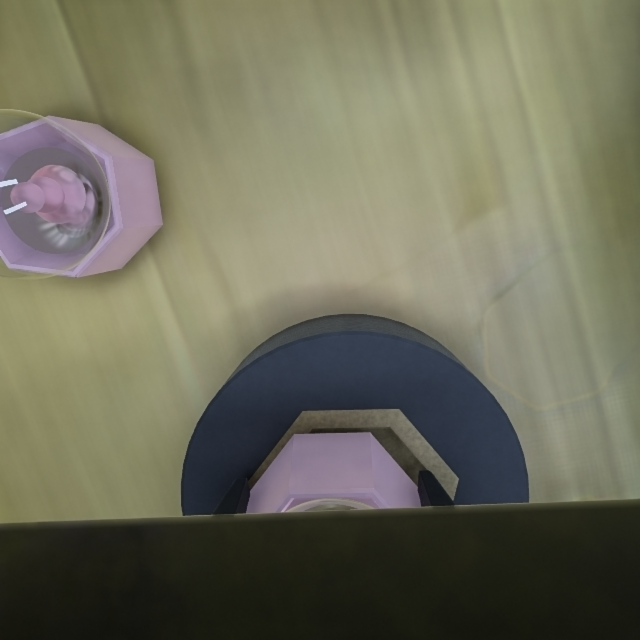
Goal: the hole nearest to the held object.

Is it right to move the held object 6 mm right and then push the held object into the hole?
Yes. It's already straight, so go ahead.
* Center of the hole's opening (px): [353, 502]
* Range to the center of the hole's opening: 16.6 cm
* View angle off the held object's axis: 27.6°
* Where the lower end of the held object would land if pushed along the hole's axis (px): [334, 504]
